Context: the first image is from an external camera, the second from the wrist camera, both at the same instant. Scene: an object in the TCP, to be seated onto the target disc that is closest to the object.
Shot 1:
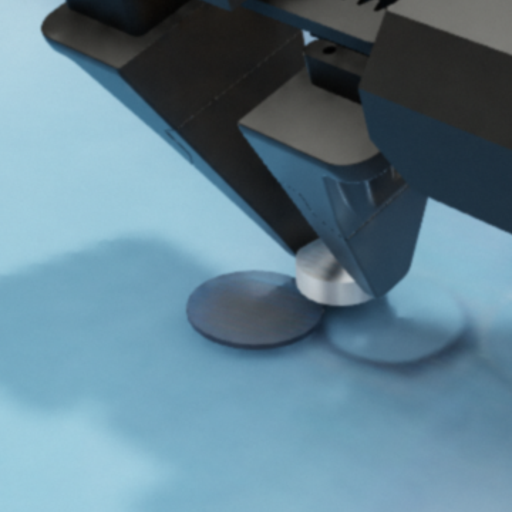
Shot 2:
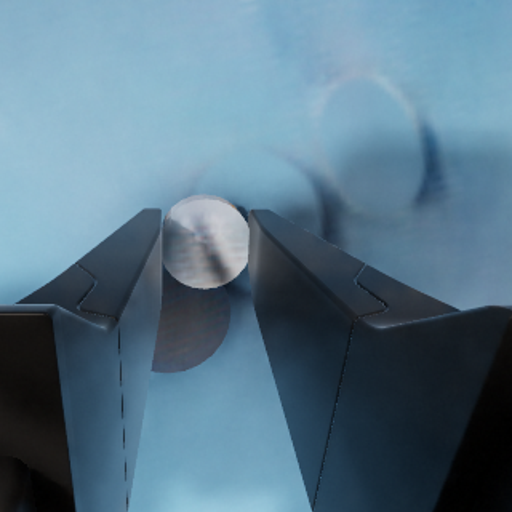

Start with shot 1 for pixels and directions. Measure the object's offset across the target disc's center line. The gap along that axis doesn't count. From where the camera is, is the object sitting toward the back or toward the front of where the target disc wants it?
back
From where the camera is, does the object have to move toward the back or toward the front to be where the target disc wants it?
front
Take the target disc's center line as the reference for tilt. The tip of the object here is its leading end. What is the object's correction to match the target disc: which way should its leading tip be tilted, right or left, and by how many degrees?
Left, 2.4 degrees
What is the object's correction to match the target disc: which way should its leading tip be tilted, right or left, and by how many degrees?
Left, 2.4 degrees
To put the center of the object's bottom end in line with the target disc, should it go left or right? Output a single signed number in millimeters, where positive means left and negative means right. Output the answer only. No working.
19
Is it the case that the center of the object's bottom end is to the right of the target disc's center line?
yes
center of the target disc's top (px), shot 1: (254,305)
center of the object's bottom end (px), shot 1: (341,280)
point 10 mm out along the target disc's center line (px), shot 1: (255,266)
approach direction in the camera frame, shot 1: [0.01, 0.85, 0.53]
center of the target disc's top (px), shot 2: (167,314)
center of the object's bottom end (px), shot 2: (203,237)
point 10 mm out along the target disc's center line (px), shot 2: (168,330)
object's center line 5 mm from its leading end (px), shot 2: (205,243)
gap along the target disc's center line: 2 mm
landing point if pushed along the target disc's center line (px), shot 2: (202,236)
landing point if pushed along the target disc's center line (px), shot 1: (341,288)
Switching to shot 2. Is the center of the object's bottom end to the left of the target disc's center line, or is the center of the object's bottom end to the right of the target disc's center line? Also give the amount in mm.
right, 11 mm
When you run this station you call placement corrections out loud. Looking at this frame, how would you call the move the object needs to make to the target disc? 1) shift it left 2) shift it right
1
